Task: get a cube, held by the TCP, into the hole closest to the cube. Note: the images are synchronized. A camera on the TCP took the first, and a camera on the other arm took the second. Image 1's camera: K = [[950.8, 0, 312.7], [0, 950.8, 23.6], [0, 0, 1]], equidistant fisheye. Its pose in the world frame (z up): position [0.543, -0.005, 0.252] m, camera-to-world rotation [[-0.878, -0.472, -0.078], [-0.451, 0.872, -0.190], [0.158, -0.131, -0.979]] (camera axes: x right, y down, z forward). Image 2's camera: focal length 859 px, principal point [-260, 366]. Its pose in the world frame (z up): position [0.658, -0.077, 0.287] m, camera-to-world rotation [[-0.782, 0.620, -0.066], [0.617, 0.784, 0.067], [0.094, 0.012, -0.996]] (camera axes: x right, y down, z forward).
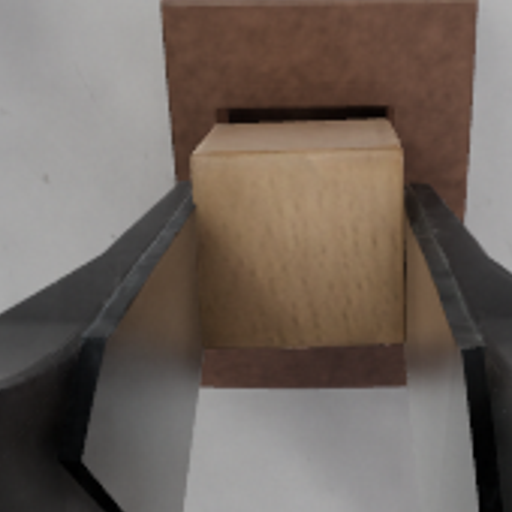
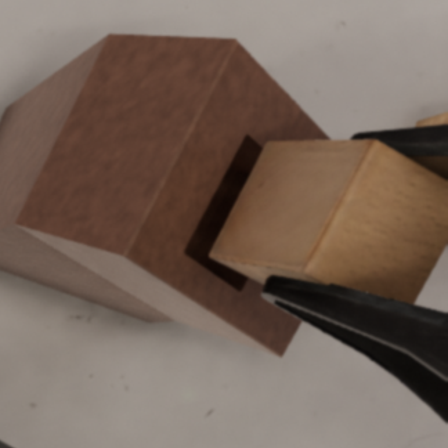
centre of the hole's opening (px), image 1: [306, 183]
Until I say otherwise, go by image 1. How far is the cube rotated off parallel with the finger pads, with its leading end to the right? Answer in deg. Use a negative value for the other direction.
-1
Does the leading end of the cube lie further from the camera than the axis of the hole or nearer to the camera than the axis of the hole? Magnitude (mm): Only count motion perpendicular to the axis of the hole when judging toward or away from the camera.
2 mm nearer
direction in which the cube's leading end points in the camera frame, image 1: [0.02, -0.04, 1.00]
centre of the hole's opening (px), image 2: [243, 216]
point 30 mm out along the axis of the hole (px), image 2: [365, 243]
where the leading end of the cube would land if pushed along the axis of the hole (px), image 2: [239, 214]
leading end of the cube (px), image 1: [304, 205]
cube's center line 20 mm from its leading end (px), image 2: [350, 229]
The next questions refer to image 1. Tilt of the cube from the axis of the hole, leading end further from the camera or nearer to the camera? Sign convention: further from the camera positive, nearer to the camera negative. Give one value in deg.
20
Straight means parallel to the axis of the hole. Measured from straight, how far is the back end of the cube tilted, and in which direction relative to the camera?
20°, toward the camera
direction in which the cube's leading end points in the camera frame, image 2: [-0.17, -0.24, 0.96]
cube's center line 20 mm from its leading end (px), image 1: [301, 235]
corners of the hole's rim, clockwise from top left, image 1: [215, 107], [394, 105], [390, 251], [225, 252]
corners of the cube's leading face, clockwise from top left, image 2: [265, 140], [356, 189], [296, 301], [205, 256]
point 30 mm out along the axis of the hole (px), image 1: [303, 280]
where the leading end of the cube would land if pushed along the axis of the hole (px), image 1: [305, 173]
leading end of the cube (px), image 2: [281, 223]
